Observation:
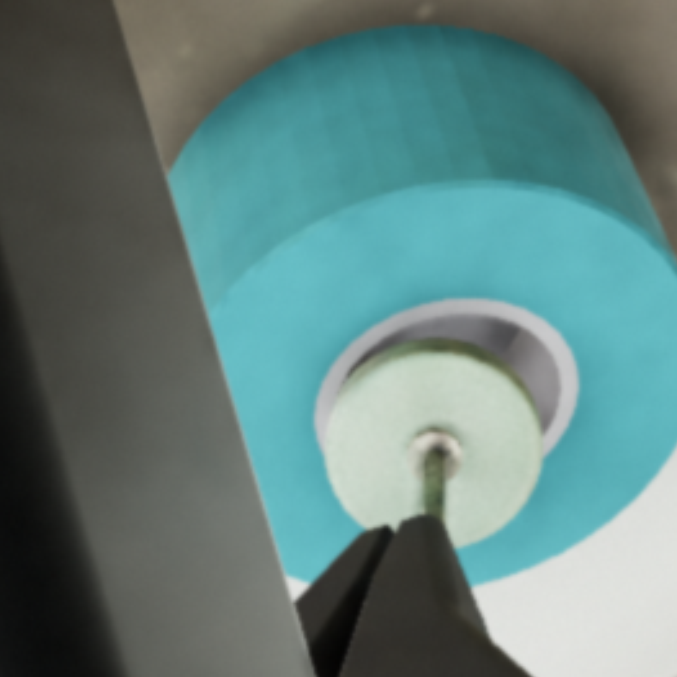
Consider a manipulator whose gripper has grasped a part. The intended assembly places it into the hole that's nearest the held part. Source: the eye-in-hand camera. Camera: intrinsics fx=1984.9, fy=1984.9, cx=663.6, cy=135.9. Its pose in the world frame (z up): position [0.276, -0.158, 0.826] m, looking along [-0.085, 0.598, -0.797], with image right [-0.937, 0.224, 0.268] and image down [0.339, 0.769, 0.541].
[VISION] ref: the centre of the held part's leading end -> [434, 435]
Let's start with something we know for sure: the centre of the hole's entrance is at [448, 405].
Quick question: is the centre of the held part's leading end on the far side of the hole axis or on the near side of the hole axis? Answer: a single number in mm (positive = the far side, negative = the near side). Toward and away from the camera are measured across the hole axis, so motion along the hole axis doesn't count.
0
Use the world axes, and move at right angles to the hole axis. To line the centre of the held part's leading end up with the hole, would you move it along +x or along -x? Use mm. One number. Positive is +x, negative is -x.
-2
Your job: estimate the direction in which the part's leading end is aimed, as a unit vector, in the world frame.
[-0.07, 0.36, -0.93]
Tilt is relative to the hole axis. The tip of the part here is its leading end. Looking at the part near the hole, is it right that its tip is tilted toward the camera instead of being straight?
No
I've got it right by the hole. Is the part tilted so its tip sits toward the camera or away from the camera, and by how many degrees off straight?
Tip away from the camera, 21°
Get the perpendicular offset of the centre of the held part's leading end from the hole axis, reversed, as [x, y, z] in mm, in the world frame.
[-2.3, 0.7, 0.0]
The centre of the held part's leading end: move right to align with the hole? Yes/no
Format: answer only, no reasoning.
yes
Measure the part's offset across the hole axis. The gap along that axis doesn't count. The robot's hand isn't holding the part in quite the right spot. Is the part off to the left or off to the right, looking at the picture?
It's off to the left.
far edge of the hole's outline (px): [470, 485]
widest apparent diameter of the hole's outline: 232 px
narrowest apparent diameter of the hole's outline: 171 px
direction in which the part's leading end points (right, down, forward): [-0.11, -0.25, 0.96]
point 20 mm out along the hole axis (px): [484, 532]
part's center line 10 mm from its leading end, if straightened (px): [451, 499]
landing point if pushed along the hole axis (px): [427, 408]
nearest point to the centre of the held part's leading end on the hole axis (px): [456, 432]
